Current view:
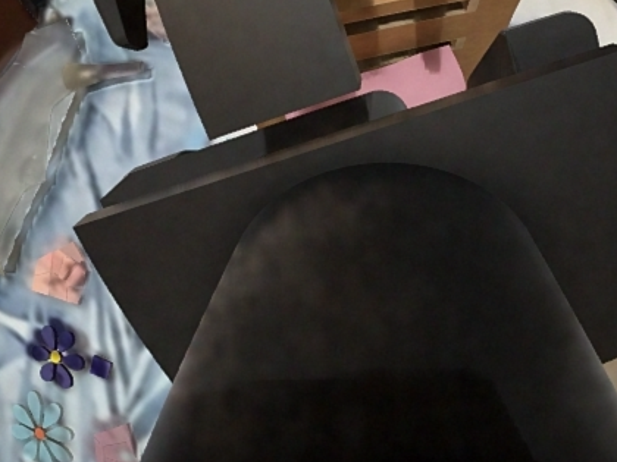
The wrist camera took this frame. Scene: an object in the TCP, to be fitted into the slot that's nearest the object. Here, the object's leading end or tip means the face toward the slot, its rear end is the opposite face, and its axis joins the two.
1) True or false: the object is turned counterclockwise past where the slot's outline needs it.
True
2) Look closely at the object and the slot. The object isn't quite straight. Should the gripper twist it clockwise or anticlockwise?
clockwise
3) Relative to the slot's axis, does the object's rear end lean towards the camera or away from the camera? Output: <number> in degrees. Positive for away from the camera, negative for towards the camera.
0
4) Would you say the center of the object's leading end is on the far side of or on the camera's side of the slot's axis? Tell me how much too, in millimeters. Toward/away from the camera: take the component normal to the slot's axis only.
Camera's side, 2 mm
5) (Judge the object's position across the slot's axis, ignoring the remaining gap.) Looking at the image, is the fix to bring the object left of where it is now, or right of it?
The fix is to bring it right.
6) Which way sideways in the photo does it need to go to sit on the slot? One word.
right
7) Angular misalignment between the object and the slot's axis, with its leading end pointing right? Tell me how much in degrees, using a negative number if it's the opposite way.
0
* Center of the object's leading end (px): (364, 73)
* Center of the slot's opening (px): (366, 63)
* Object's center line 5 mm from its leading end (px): (367, 84)
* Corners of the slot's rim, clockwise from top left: (271, 80), (457, 39), (453, 49), (274, 90)
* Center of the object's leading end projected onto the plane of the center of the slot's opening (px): (361, 62)
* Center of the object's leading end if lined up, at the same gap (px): (369, 73)
